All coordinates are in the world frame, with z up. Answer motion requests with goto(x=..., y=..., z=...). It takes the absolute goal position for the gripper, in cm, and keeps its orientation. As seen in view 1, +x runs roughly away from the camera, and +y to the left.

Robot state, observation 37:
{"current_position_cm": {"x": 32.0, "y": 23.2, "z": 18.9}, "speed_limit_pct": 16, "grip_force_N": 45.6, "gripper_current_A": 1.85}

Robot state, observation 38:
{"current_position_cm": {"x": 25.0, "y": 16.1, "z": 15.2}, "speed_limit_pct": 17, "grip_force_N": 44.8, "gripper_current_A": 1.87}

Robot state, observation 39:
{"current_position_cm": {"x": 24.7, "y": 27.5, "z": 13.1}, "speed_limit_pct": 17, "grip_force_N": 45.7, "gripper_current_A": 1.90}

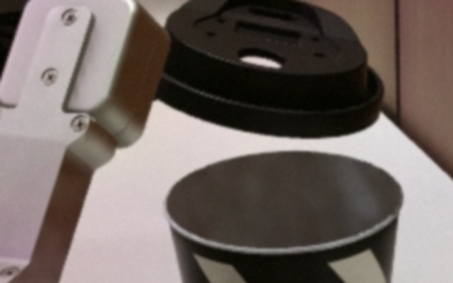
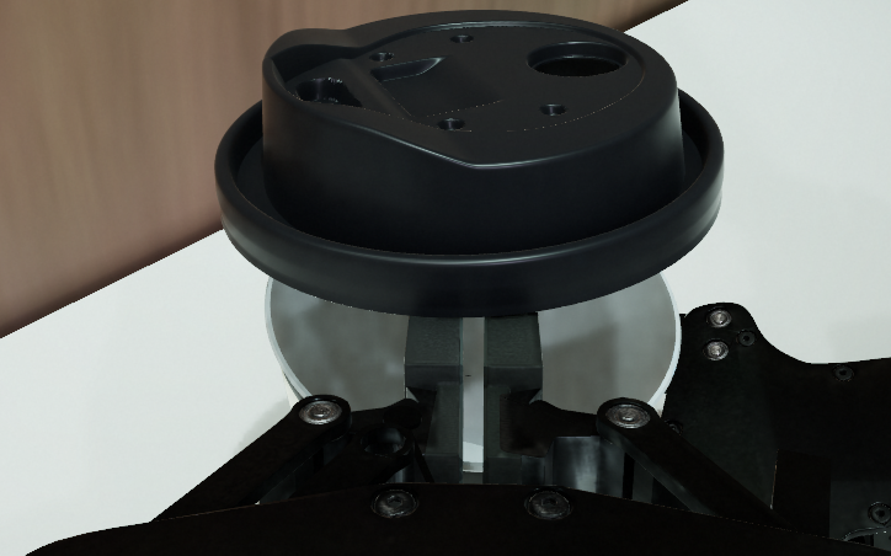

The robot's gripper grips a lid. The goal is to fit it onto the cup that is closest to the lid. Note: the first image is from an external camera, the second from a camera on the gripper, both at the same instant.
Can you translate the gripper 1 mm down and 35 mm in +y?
goto(x=24.7, y=31.0, z=13.0)
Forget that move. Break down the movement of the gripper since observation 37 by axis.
{"x": -7.3, "y": 4.3, "z": -5.8}
